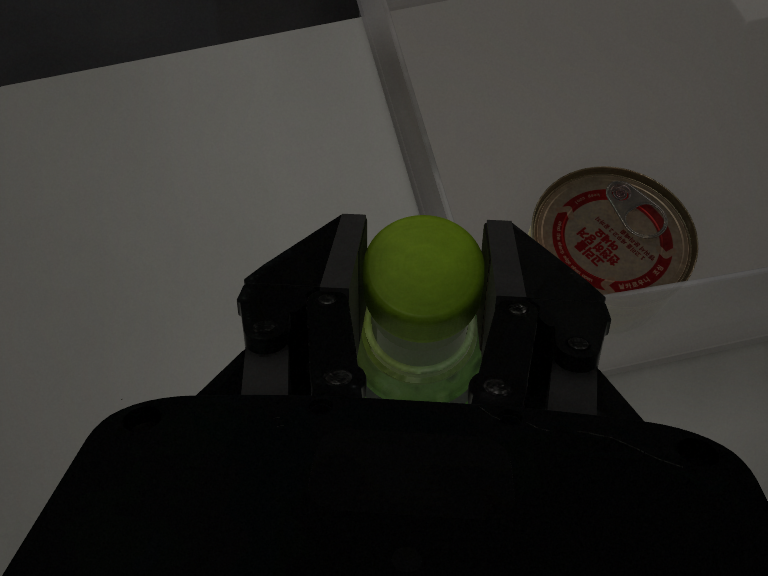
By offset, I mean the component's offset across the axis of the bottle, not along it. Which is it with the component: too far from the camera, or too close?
Too far from the camera, 3.5 mm.
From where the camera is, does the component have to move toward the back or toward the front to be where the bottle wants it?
front
